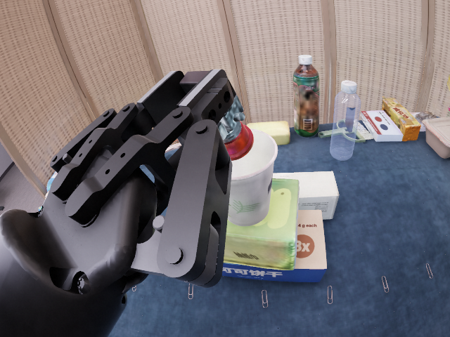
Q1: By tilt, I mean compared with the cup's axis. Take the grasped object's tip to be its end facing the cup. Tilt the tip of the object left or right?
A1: Left

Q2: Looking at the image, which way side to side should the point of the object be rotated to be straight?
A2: Left

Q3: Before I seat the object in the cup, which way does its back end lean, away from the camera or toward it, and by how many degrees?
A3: Toward the camera, by 18 degrees.
